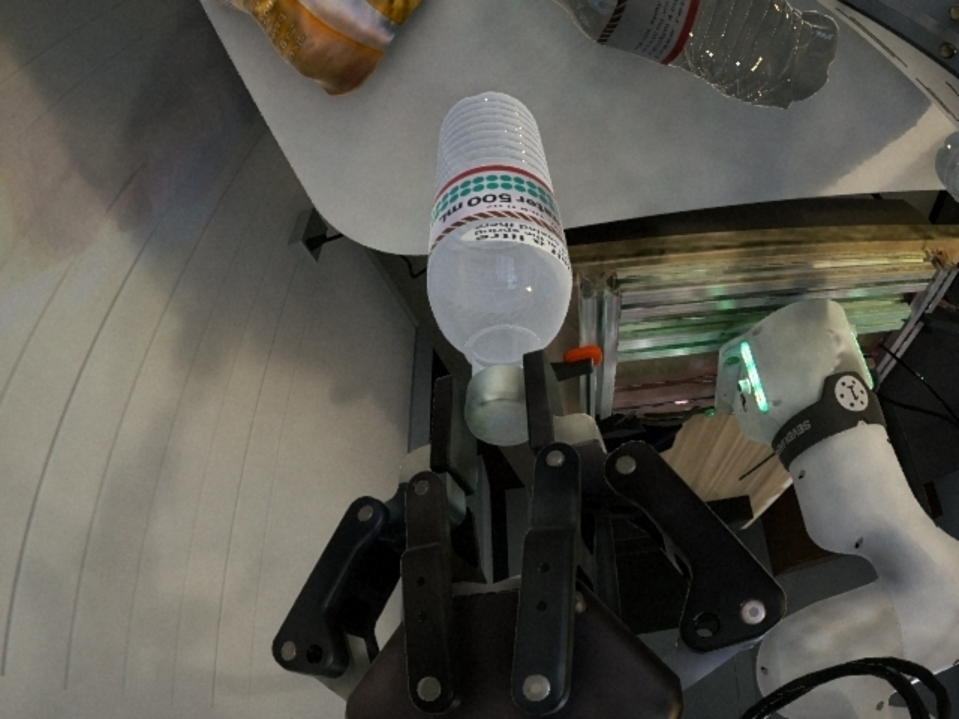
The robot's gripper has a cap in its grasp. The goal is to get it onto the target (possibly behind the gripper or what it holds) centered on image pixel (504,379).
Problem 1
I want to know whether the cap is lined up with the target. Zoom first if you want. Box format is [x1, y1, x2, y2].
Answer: [450, 320, 600, 470]
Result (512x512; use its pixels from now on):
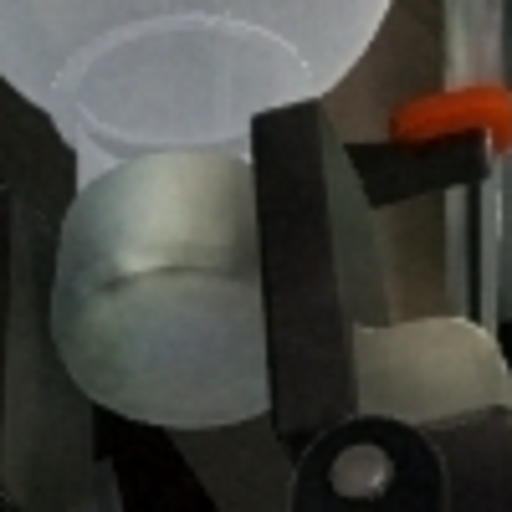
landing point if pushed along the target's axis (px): [186, 173]
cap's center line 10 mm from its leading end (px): [188, 320]
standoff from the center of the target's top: 9.3 mm
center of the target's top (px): [188, 202]
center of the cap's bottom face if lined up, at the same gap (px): [192, 276]
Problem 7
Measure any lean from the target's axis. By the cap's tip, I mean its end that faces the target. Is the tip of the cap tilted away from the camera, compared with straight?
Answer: Yes
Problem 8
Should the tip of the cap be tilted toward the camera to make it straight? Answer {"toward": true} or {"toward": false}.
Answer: {"toward": true}
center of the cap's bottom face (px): [191, 248]
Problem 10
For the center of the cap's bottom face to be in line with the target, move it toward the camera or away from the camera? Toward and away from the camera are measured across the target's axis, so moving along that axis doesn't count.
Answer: away
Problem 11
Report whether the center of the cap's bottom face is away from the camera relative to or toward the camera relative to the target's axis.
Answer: toward
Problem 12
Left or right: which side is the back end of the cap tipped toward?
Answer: Left
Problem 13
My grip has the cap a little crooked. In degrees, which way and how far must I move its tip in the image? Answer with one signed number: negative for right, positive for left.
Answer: 4°
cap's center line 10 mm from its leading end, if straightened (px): [196, 333]
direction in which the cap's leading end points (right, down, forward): [0.06, -0.67, 0.74]
